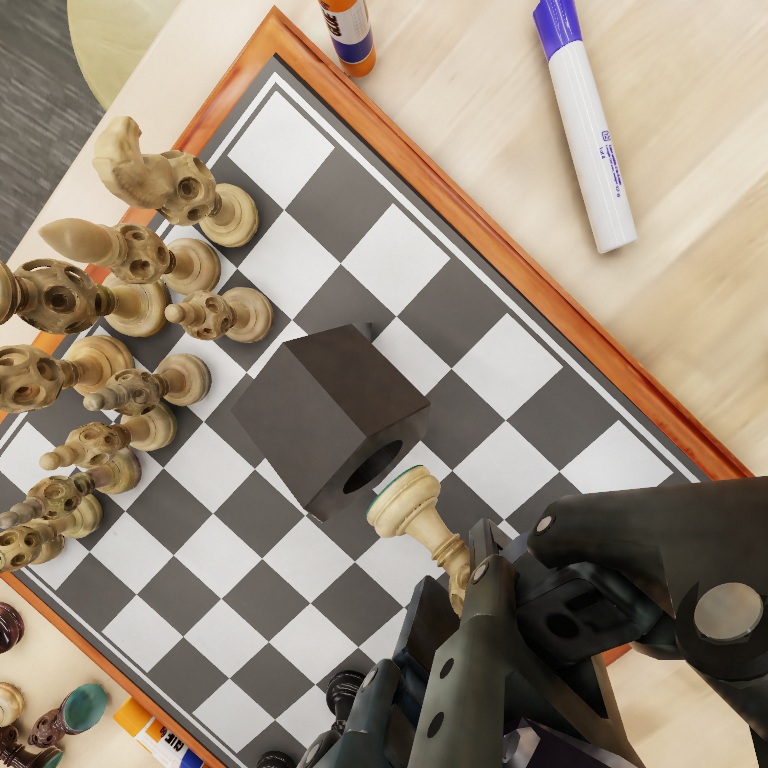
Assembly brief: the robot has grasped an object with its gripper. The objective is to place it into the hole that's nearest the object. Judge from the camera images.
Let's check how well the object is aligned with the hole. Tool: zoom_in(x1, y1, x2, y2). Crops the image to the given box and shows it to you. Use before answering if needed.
zoom_in(270, 370, 490, 590)
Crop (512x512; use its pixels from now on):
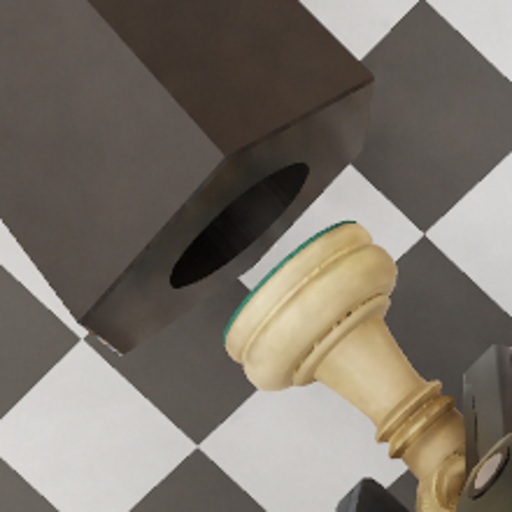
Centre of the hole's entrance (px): (242,224)
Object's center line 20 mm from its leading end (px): (383,387)
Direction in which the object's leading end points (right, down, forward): [-0.64, -0.62, 0.46]
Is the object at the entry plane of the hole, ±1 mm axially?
No
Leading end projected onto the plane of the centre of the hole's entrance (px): (241,224)
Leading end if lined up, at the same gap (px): (292,282)
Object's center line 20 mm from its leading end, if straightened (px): (383,388)
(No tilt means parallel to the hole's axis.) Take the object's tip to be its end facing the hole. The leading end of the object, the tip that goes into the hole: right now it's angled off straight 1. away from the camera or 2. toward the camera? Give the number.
1
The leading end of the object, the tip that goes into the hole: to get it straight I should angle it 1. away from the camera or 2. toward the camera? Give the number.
2
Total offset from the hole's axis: 0.7 mm
